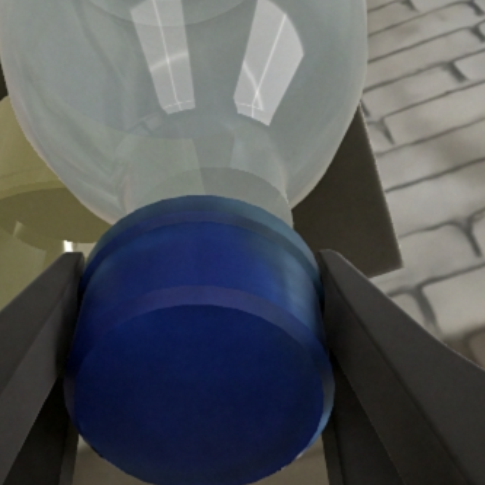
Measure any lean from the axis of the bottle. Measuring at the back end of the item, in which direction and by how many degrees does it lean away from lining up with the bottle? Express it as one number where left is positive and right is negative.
+4.7°
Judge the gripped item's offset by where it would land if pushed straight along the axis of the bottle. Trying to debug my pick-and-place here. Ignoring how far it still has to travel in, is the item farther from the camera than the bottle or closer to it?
Farther
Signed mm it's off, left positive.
3 mm
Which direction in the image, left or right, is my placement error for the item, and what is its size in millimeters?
Left, 3 mm
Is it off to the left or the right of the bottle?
left
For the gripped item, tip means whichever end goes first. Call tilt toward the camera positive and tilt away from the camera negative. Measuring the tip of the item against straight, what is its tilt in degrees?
-7.7°
